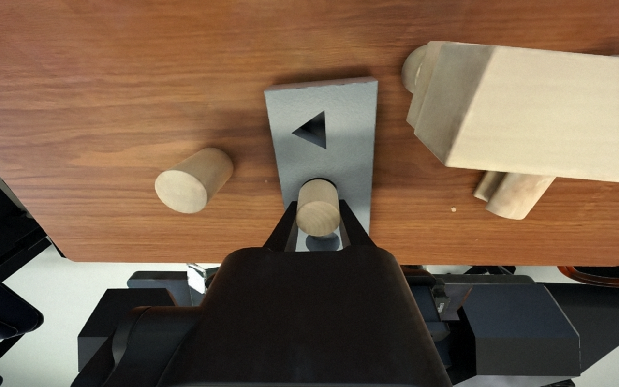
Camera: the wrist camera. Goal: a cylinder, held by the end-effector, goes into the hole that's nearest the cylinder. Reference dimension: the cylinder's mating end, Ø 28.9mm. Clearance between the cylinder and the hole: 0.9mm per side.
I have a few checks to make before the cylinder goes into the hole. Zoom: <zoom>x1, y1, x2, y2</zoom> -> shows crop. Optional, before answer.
<zoom>260, 130, 360, 230</zoom>
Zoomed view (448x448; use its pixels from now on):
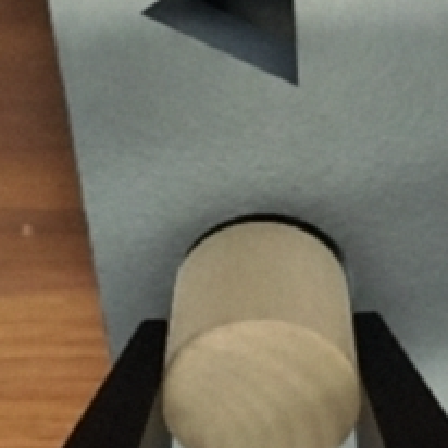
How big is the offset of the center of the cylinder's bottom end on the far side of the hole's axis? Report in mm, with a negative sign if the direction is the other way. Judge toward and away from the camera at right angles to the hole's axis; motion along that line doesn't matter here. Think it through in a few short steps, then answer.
Leading end at (260,295), hole at (264,291)
Gap along the axis ≈ 5.1 mm
Pushed straight in, it lands at (261,279)
Its miss has a component of 12.4 px toward the camera
Scale that way ≈ 4.92 px/mm
Offset = 12.4 / 4.92 = 2.5 mm
Final answer: -2.5
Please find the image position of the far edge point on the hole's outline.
(262,363)
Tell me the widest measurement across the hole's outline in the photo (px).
178
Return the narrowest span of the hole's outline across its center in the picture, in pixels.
149
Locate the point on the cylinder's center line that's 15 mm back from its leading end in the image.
(260,347)
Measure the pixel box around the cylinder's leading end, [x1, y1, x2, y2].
[174, 220, 346, 364]
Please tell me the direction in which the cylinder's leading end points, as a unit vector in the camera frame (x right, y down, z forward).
[0.03, -0.53, 0.85]
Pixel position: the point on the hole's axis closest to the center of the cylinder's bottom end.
(264,308)
